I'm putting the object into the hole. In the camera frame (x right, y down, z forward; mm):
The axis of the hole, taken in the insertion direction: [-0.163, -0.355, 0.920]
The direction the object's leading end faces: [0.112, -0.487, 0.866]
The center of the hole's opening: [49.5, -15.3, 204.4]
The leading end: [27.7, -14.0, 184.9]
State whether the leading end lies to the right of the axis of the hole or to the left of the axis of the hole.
Left
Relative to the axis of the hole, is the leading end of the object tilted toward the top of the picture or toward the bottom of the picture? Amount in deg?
Up, 8°
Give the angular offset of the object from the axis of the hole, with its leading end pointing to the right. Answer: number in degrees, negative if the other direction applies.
16
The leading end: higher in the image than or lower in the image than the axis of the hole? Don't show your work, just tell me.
Higher
